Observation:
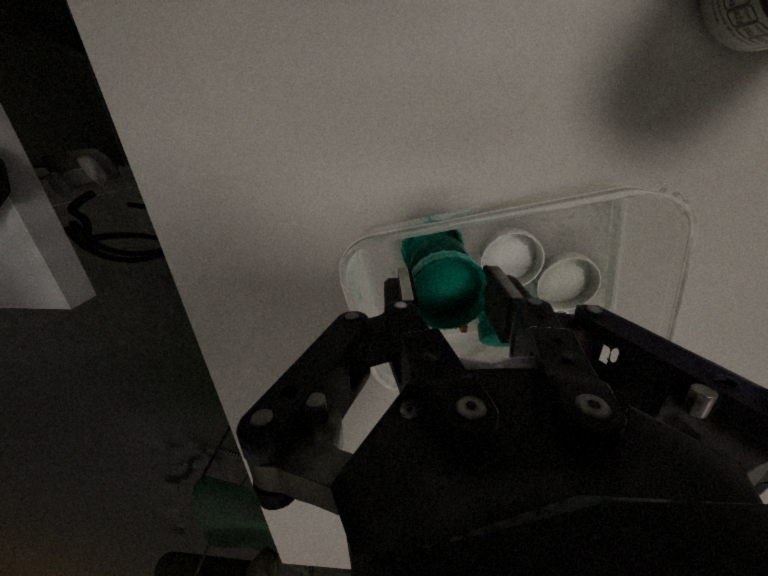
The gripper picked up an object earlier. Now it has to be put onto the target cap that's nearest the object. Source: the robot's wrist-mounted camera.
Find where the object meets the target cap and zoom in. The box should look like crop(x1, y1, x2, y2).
crop(370, 190, 520, 340)
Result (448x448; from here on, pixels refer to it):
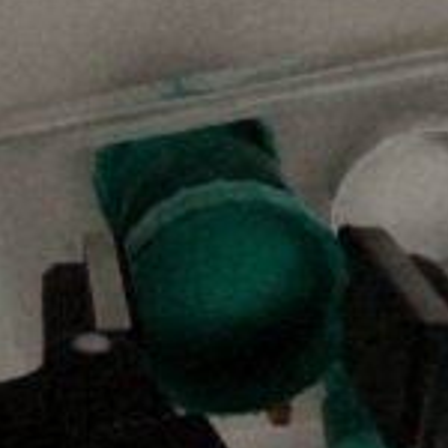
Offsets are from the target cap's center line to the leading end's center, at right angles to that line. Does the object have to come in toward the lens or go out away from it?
out
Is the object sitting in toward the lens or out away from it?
in
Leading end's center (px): (222, 283)
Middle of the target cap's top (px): (210, 238)
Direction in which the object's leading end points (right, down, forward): [0.00, -0.45, 0.89]
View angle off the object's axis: 28°
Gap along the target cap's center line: 34.1 mm
